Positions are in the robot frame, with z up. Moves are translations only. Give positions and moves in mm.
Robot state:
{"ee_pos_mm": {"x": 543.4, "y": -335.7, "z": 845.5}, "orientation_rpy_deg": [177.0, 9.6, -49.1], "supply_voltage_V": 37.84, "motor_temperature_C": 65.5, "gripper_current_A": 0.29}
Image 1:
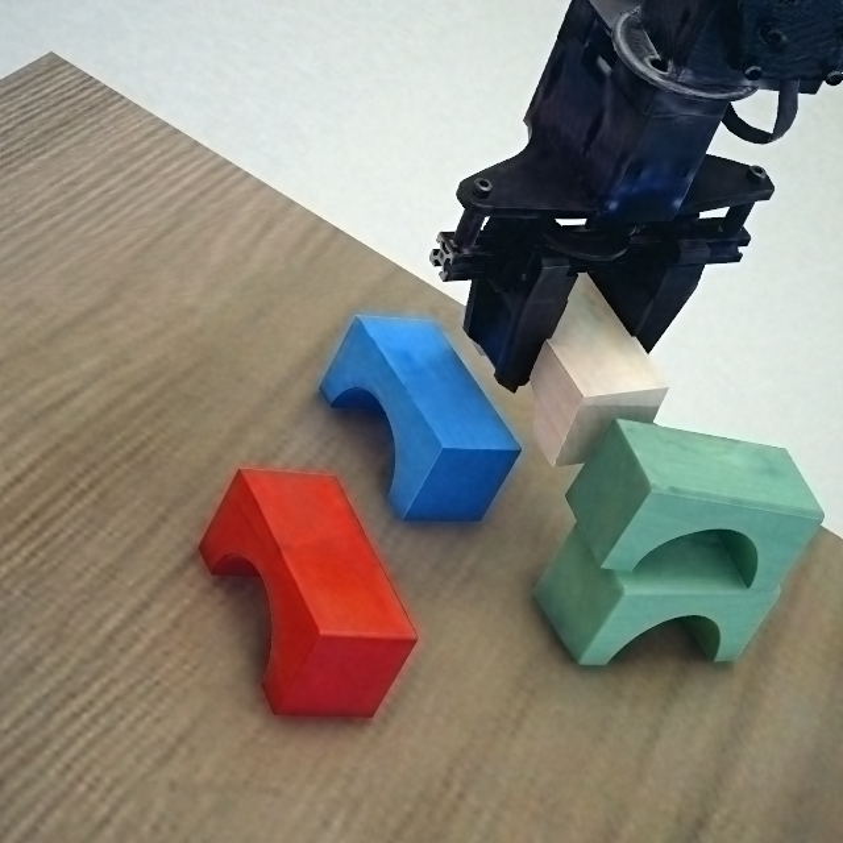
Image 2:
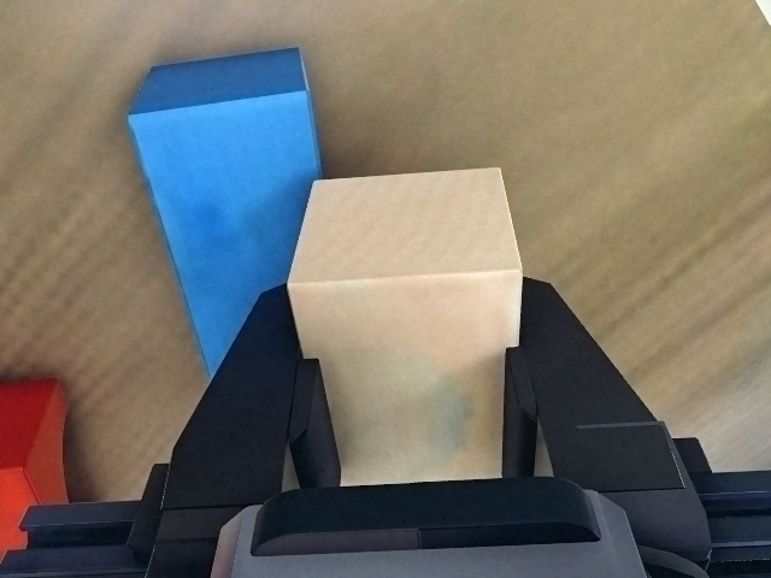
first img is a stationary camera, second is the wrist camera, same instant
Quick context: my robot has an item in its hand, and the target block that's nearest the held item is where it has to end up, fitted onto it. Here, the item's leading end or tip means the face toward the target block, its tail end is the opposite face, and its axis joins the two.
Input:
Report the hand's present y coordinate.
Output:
-335.7 mm
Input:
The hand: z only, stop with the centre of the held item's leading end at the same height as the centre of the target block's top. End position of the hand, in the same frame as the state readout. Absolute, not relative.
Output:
{"x": 543.4, "y": -335.7, "z": 835.9}
